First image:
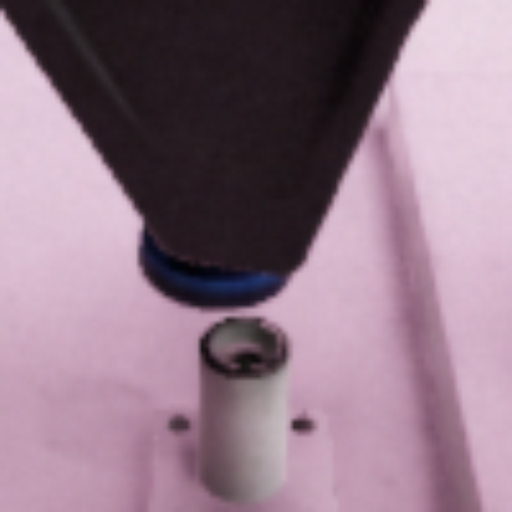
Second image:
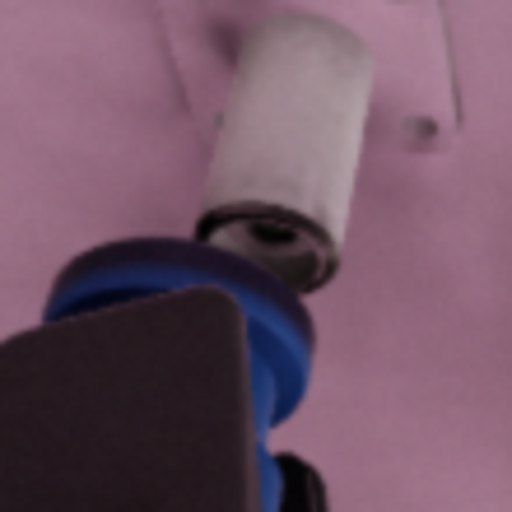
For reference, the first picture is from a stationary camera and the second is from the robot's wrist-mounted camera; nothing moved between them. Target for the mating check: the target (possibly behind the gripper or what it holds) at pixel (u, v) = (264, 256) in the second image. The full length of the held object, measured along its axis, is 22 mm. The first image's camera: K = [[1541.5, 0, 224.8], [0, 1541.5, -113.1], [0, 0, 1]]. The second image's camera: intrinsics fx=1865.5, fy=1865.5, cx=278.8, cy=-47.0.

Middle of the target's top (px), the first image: (245, 343)
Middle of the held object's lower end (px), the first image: (216, 264)
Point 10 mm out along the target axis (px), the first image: (247, 252)
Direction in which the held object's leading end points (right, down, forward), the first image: [-0.05, 0.92, 0.38]
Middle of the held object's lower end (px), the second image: (183, 316)
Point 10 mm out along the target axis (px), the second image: (230, 410)
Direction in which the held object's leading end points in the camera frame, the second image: [0.14, -0.68, 0.72]
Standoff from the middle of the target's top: 6.4 mm
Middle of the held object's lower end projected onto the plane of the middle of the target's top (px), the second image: (207, 221)
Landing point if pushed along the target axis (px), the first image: (215, 321)
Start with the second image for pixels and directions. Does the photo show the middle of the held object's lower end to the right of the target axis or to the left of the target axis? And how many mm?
3.5 mm left
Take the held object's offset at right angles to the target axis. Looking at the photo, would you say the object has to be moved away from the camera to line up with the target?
Yes
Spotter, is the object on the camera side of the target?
Yes
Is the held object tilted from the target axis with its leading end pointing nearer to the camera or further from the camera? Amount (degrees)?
1° further
